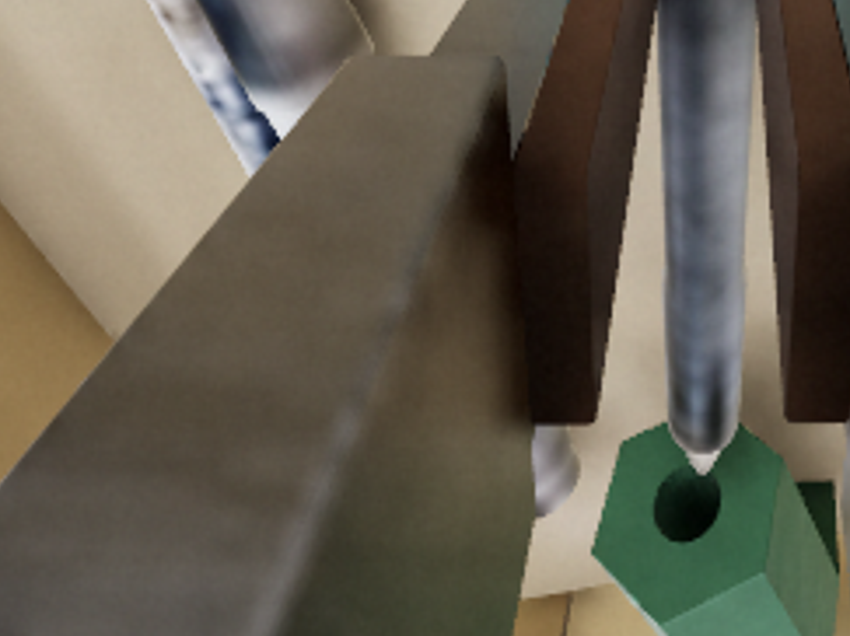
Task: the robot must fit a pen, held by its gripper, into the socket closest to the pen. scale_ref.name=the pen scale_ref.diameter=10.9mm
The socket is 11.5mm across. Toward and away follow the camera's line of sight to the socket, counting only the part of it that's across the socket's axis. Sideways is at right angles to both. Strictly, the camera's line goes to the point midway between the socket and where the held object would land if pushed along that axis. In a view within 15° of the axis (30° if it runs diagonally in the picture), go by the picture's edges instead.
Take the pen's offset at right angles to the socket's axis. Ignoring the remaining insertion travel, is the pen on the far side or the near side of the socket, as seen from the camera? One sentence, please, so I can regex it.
It is on the far side.

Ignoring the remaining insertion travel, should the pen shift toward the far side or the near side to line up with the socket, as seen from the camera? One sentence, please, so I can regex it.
It should shift toward the near side.

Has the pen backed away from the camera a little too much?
Yes

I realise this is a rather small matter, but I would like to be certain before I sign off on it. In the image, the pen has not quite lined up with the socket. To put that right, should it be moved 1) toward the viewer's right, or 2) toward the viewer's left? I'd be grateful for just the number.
2

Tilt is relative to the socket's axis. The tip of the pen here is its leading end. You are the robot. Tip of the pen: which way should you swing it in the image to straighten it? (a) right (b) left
a

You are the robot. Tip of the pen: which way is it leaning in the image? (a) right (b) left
b

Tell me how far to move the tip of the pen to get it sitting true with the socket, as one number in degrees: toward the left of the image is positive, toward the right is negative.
-11°

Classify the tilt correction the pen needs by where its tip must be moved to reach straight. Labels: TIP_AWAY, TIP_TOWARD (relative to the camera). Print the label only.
TIP_TOWARD

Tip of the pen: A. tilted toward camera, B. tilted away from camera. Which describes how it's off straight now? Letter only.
B
